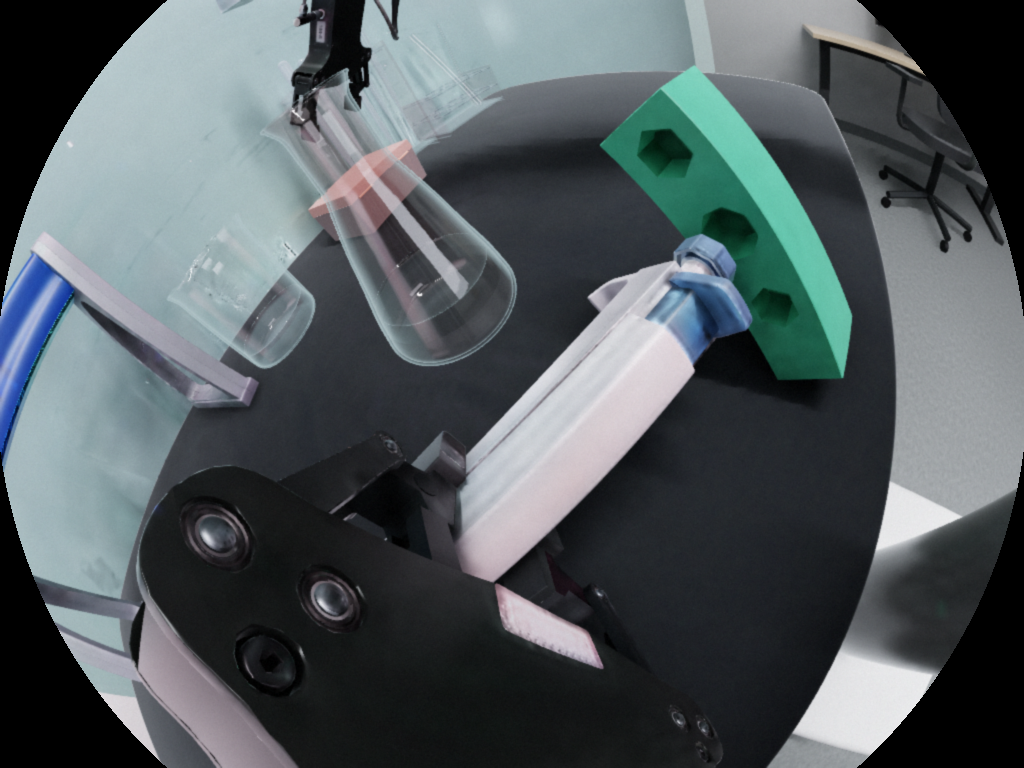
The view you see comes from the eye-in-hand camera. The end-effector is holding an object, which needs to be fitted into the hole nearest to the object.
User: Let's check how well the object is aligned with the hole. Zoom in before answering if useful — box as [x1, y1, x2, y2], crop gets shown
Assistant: [520, 170, 810, 460]
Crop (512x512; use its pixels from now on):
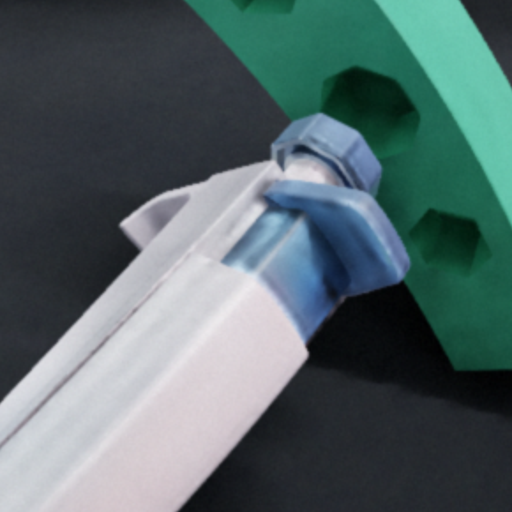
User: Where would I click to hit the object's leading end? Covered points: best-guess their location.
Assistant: (336, 156)
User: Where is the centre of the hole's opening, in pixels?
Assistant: (368, 114)
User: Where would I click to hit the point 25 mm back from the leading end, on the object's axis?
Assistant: (255, 256)
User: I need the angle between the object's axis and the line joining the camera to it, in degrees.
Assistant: 52
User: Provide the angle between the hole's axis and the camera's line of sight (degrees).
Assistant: 38
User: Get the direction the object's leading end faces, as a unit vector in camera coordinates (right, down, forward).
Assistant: [0.69, -0.73, 0.03]
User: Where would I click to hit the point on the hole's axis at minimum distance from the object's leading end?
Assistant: (345, 164)
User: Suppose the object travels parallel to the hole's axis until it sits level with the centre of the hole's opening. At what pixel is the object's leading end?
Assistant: (360, 106)
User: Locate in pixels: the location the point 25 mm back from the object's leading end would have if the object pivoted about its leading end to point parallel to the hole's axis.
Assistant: (282, 259)
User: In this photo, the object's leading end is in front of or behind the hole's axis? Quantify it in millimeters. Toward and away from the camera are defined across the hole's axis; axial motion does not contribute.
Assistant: 1 mm in front
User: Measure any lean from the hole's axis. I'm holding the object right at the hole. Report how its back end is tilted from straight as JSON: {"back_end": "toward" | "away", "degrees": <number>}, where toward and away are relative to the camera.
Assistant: {"back_end": "away", "degrees": 8}
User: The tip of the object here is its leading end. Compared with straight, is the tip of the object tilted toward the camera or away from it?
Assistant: The tip is tilted 8° toward the camera.
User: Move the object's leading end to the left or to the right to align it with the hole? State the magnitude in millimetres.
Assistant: 2 mm right
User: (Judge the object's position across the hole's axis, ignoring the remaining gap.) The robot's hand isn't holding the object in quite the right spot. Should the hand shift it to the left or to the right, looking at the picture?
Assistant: It should shift it to the right.
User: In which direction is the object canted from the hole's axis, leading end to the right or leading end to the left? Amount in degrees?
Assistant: 9° right
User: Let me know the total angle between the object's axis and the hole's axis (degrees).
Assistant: 12
